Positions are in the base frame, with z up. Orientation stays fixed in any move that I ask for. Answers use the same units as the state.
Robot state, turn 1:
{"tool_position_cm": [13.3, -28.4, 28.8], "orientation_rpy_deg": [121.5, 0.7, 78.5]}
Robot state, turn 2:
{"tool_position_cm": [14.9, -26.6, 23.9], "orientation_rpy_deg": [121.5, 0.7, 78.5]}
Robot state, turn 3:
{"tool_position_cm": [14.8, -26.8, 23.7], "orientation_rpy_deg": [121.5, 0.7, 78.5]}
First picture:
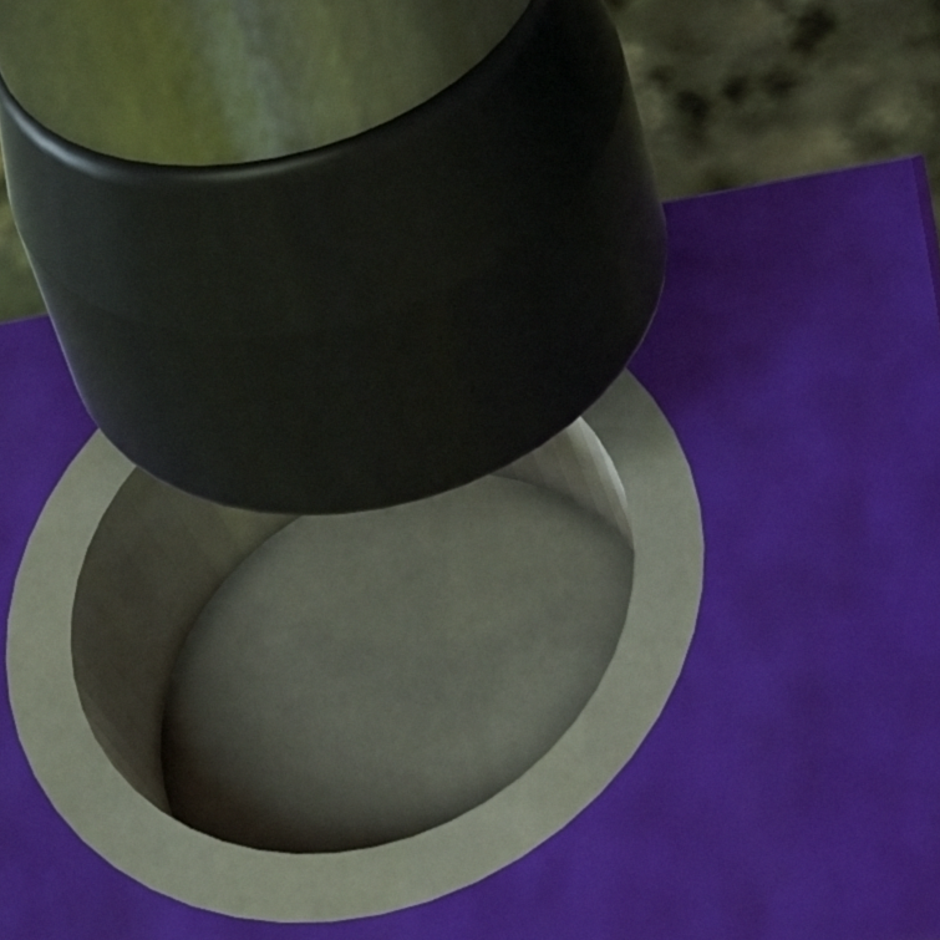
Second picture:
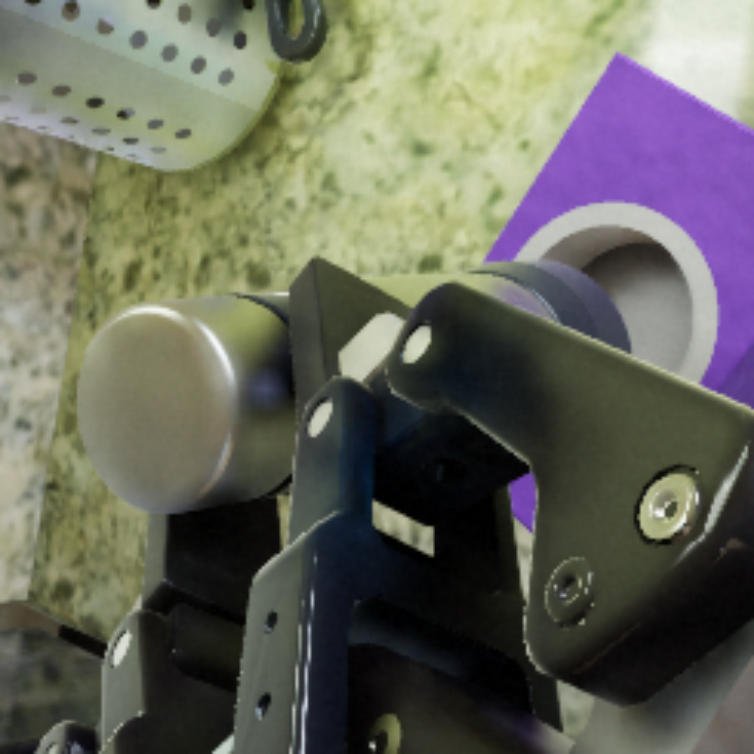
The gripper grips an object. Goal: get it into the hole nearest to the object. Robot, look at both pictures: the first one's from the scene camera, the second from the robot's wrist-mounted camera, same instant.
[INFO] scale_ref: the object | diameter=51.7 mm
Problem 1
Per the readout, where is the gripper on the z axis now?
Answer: 23.7
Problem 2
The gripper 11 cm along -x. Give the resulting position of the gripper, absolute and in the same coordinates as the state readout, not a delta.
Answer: [3.8, -26.8, 23.7]
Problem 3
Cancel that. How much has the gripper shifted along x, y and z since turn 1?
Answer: [1.5, 1.6, -5.1]
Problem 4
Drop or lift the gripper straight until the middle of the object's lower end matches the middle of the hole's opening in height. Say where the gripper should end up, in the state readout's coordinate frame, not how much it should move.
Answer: [14.8, -26.8, 20.3]
